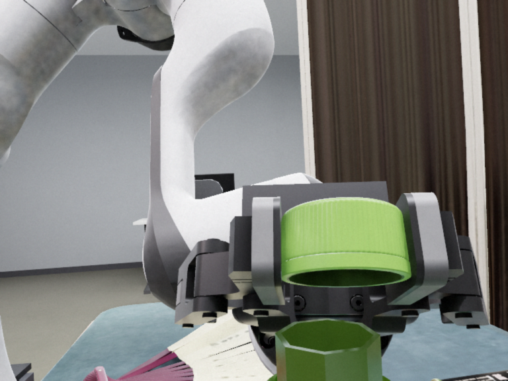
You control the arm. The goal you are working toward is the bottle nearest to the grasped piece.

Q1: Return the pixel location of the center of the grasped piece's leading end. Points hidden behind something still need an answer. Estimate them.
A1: (344, 279)
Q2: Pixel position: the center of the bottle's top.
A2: (326, 333)
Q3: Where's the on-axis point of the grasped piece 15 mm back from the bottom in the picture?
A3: (340, 218)
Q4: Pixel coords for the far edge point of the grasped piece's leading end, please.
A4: (343, 287)
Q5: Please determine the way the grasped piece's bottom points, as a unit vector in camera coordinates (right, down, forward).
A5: [-0.01, 0.94, -0.35]
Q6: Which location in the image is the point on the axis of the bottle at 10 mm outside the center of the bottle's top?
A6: (323, 292)
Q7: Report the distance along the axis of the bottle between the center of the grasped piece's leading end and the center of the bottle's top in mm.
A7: 13.3 mm
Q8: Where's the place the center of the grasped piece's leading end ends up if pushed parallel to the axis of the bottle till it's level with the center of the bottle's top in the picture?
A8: (346, 334)
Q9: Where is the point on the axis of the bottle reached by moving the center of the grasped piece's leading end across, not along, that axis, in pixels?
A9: (323, 278)
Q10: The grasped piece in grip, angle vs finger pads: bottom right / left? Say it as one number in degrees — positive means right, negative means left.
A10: -0.4
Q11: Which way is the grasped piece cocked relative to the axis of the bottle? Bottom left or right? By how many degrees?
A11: 0.0 degrees
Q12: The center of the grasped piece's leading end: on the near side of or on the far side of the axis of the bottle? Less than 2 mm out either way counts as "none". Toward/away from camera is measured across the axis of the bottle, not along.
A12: none
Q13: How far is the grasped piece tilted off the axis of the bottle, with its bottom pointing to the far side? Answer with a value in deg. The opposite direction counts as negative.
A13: -20.6
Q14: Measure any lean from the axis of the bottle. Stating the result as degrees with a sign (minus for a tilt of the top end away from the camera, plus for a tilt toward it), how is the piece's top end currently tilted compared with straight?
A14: -20.6°
